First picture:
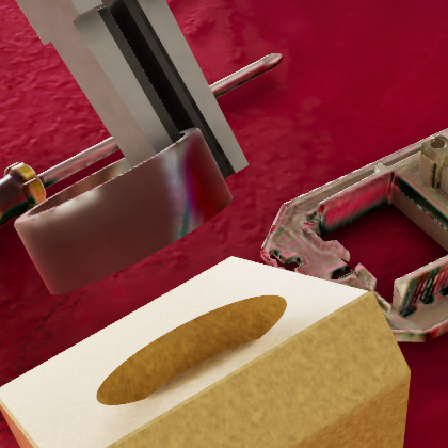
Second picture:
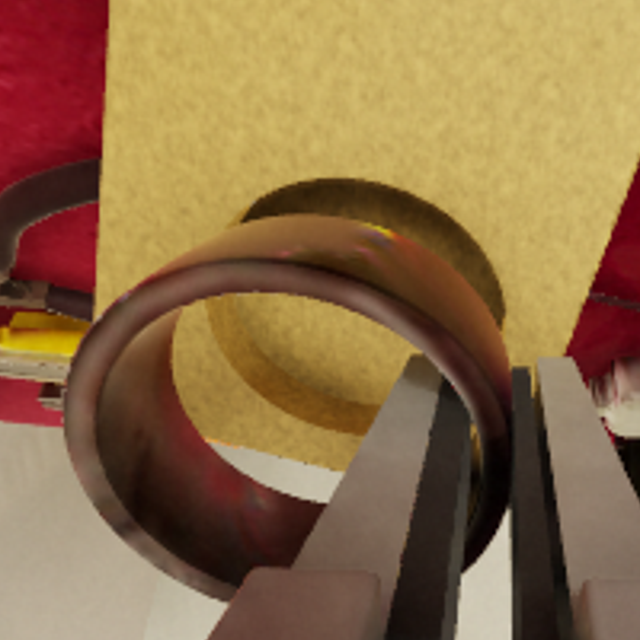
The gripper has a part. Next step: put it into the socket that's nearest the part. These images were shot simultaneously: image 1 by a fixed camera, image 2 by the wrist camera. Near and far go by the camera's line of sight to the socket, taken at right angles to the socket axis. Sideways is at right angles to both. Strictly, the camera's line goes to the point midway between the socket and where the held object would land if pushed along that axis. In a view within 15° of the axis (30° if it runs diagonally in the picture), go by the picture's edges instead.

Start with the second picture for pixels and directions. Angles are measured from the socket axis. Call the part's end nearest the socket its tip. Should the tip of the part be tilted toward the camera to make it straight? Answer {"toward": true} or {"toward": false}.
{"toward": true}
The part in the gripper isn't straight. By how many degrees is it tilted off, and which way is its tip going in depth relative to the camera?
3°, tip away from the camera
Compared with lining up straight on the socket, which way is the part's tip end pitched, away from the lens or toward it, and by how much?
Away from the lens, 3°
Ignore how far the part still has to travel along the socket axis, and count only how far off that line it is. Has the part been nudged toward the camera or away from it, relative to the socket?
Toward it
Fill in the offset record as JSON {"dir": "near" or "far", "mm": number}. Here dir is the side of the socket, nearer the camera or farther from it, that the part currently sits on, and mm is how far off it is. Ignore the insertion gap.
{"dir": "near", "mm": 3}
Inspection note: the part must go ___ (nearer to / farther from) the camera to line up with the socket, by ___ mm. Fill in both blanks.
Farther from, 3 mm
